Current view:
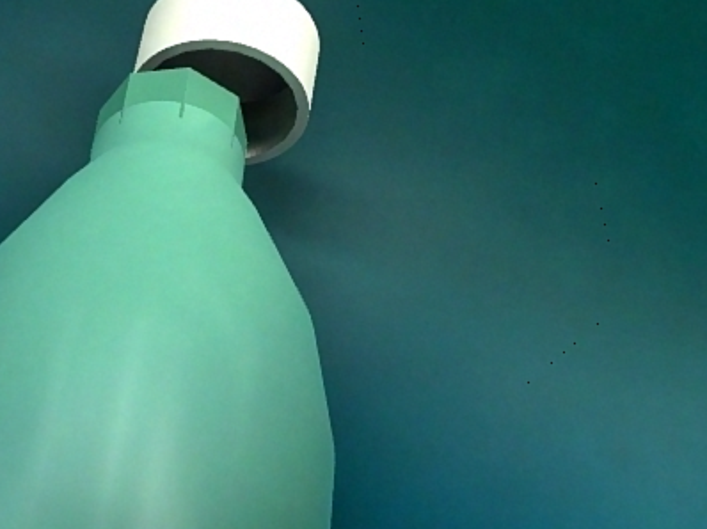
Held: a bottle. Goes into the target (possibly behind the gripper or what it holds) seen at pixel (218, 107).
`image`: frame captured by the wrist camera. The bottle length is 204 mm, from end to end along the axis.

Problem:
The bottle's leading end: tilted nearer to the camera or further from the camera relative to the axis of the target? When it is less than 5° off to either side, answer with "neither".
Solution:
further

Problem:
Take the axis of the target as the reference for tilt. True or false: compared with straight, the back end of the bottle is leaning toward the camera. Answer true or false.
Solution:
true

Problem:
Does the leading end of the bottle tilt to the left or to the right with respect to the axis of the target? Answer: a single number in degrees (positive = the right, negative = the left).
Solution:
-1.7

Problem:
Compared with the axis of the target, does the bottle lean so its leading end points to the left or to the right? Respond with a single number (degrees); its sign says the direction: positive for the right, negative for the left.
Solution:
-1.7
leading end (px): (173, 126)
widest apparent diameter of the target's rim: 157 px
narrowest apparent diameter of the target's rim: 108 px
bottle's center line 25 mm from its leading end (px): (154, 239)
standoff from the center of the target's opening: 5.5 mm
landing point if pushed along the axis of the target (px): (179, 100)
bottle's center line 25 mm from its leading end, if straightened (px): (147, 249)
